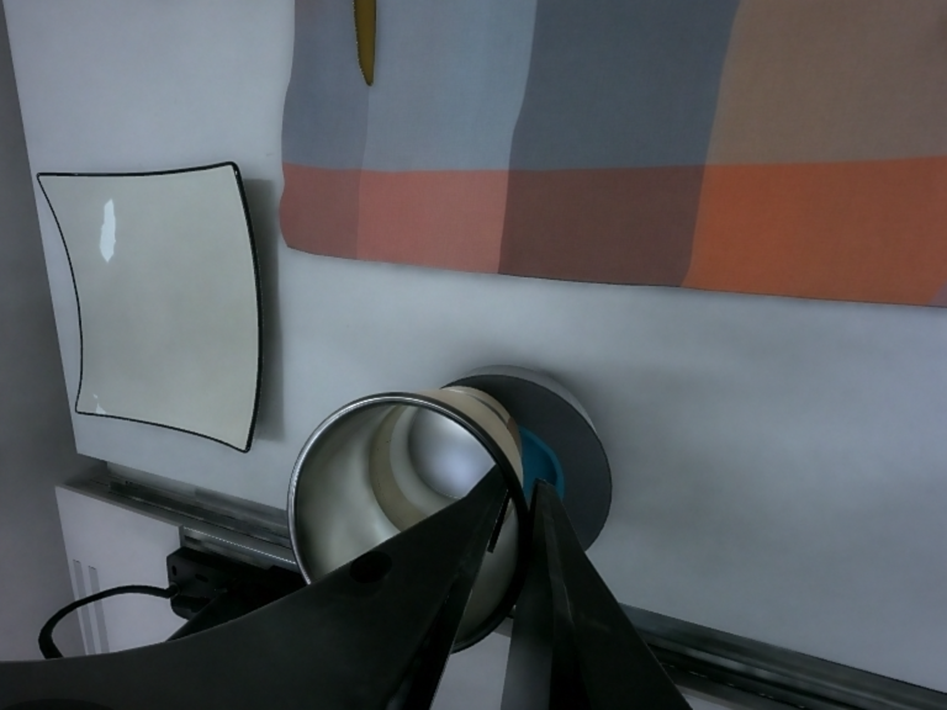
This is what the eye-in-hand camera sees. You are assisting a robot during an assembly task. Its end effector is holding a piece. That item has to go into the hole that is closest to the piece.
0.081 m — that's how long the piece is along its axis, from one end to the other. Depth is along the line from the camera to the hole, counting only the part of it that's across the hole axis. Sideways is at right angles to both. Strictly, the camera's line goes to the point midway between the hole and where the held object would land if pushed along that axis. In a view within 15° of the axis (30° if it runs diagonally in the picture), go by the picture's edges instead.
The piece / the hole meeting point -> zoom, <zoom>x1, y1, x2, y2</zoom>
<zoom>150, 220, 570, 640</zoom>
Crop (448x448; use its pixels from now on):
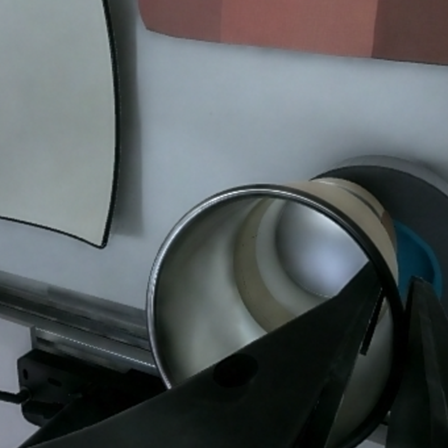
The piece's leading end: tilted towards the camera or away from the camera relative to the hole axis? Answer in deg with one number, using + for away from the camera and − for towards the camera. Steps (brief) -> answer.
Leading end at (332, 238)
50 mm back along its center line: (300, 278)
If it were straight, that would be at (296, 295)
The difference has a component of 16.3 px towards the camera
At about 2.27 px/mm, that's 16.3 / 2.27 = 7.2 mm
Its tail end leans asin(7.2 / 50) = 8° that way, so its leading end points away from the camera
So: 8
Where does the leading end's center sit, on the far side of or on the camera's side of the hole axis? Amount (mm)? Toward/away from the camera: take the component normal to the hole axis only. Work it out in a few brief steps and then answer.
Leading end at (332, 238), hole at (368, 277)
Gap along the axis ≈ 5.3 mm
Pushed straight in, it lands at (334, 234)
Its miss has a component of 23.0 px towards the camera
Scale that way ≈ 1.61 px/mm
Offset = 23.0 / 1.61 = 14.3 mm
So: Camera's side, 14.3 mm
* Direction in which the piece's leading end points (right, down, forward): [0.20, 0.01, 0.98]
